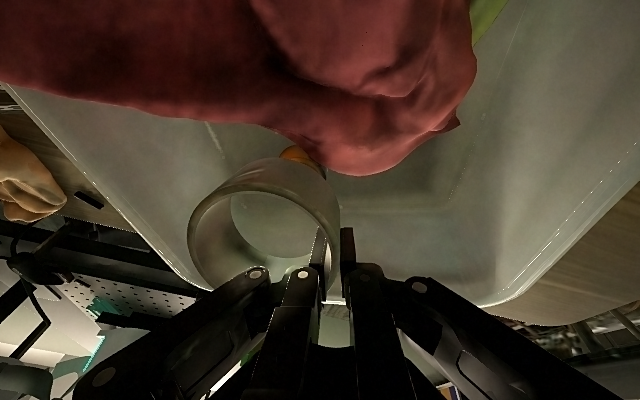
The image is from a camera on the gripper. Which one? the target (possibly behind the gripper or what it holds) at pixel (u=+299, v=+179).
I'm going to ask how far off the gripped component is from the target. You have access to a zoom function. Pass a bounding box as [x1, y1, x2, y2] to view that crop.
[210, 130, 410, 330]
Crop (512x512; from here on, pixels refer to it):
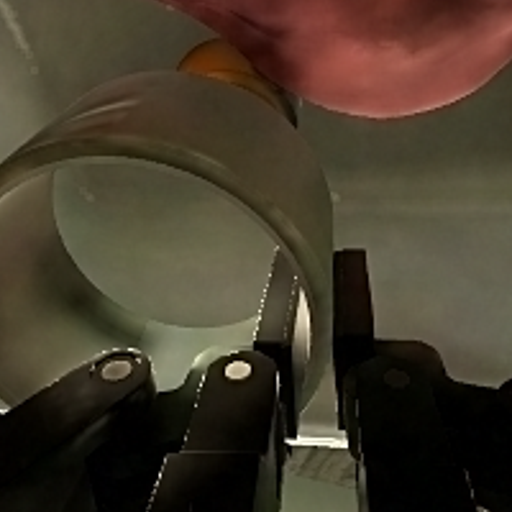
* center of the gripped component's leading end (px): (183, 220)
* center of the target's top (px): (228, 127)
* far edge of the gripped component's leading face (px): (149, 332)
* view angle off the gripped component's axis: 33°
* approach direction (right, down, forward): [0.10, -0.66, 0.75]
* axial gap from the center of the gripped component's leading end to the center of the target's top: 0.047 m
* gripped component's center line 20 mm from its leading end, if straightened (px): (166, 276)
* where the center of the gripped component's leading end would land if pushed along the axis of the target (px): (213, 123)

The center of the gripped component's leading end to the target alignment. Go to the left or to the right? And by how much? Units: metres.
0.005 m right

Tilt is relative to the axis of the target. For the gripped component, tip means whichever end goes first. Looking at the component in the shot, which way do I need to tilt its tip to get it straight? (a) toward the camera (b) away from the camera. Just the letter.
a

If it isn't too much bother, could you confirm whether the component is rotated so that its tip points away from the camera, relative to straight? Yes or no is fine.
Yes
